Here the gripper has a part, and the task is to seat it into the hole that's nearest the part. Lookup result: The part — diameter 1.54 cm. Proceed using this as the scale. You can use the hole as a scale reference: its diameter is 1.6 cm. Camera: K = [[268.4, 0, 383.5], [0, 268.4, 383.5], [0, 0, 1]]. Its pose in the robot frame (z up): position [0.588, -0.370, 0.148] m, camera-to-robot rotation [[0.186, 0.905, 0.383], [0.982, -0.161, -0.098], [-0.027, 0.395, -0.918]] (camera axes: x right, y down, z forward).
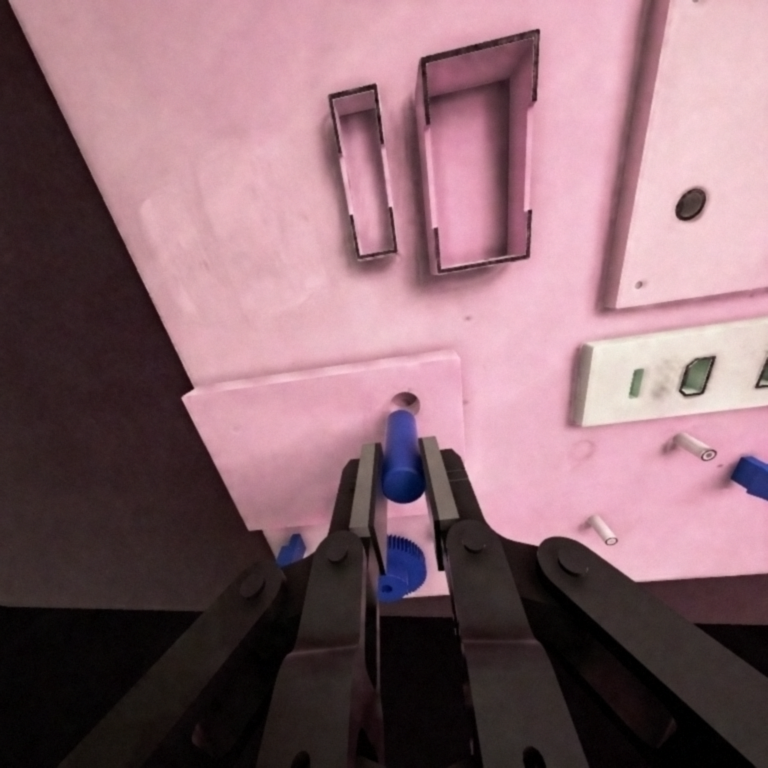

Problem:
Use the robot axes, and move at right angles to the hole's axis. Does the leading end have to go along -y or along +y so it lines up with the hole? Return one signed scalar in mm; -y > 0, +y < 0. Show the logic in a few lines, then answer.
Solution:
Move right ≈ 2.7 mm, along [0.09, 1.00, 0.00]
Move to the far side ≈ -5.6 mm, along [1.00, -0.09, 0.00]
y: 2.7 × 1.0 + -5.6 × -0.09 = 3.2 mm
=> -3.2

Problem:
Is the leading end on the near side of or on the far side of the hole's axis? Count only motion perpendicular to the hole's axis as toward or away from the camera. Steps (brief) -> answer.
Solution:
Leading end at (401, 422), hole at (404, 406)
Gap along the axis ≈ 7.4 mm
Pushed straight in, it lands at (400, 415)
Its miss has a component of 9.2 px to the far side
Scale that way ≈ 1.64 px/mm
Offset = 9.2 / 1.64 = 5.6 mm
=> Far side

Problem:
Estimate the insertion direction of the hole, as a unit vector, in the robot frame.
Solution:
[0.00, 0.00, -1.00]

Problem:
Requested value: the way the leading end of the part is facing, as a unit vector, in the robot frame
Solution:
[0.09, 0.00, -1.00]

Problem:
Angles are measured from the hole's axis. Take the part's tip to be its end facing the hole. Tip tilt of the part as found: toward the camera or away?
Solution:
As found, the tip is tilted 5° away from the camera.

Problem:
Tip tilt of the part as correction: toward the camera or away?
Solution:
As correction, the tip should be tilted 5° toward the camera.

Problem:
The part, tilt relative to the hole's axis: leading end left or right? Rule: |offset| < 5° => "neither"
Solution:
neither

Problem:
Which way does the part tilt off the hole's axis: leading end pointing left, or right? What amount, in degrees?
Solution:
1° right

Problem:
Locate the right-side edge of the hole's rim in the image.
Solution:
(420, 405)

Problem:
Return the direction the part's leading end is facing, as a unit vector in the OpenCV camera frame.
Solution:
[0.05, -0.32, 0.95]

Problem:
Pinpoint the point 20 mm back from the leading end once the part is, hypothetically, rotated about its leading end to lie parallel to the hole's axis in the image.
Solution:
(402, 446)
